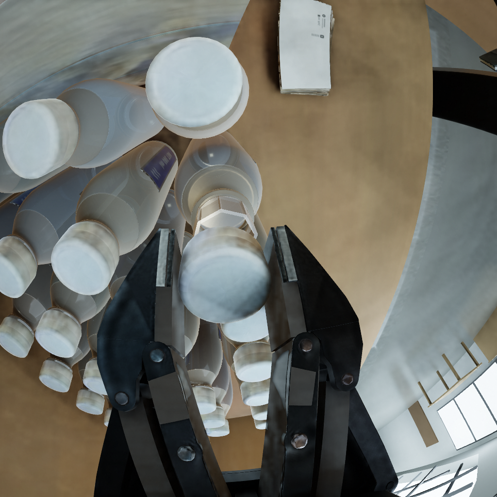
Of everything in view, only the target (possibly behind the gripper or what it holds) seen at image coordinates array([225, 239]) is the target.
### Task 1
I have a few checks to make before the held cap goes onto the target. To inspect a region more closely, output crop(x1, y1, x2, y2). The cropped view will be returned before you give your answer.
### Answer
crop(120, 150, 290, 320)
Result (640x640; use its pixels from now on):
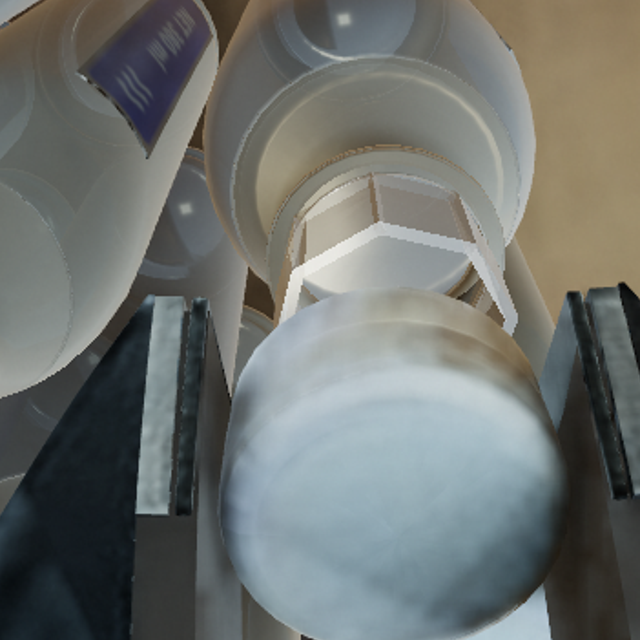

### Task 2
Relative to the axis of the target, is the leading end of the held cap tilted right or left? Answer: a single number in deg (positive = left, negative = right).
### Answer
-1

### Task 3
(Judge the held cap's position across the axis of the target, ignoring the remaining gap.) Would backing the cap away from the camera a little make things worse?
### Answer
Yes

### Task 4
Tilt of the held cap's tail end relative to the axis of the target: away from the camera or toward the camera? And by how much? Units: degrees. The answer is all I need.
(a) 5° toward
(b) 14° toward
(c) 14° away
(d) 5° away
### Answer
a

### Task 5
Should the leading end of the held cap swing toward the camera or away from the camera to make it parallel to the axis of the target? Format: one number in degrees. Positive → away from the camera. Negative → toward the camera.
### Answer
-5

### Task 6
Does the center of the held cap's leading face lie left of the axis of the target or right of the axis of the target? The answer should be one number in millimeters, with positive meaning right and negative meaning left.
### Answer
-2.1

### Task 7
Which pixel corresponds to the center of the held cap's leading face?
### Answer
[387, 428]

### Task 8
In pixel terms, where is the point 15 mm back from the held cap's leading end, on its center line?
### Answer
[395, 515]

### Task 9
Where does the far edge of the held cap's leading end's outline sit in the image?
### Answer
[405, 549]

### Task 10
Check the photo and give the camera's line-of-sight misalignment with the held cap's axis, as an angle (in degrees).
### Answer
31°

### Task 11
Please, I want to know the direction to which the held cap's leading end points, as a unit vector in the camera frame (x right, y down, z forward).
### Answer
[-0.14, -0.47, 0.87]

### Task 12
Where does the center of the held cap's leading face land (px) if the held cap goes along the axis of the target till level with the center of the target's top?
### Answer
[381, 382]

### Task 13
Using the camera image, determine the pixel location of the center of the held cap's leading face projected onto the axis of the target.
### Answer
[401, 380]
